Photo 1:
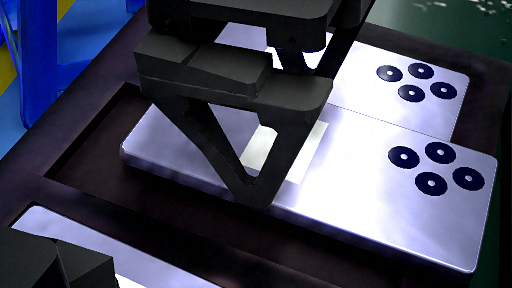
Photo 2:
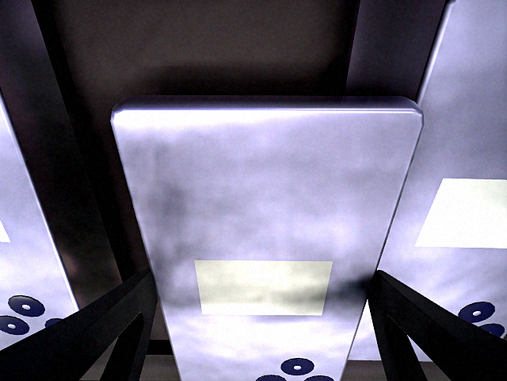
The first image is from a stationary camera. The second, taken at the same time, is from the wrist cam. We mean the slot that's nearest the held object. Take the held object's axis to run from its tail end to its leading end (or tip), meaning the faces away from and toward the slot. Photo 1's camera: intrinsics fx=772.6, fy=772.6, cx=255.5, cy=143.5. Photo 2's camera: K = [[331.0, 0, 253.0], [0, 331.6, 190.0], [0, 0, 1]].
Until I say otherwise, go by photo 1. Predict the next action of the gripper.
Shift the held object 29.6 mm to the left and 11.3 mm toward the viewer. Then guide it straight in.
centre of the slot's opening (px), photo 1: (243, 180)
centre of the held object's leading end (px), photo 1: (311, 166)
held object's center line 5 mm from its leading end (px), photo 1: (313, 158)
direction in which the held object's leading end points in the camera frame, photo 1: [-0.11, 0.72, 0.68]
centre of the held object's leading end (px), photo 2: (261, 295)
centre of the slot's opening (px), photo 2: (213, 235)
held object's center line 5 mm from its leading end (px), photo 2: (261, 306)
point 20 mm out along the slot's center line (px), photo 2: (206, 280)
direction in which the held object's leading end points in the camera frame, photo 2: [0.01, -0.59, 0.81]
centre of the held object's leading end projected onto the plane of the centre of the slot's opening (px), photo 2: (261, 284)
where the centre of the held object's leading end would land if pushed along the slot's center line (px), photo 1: (309, 174)
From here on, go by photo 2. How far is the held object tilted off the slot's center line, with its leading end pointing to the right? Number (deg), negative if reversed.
0.2
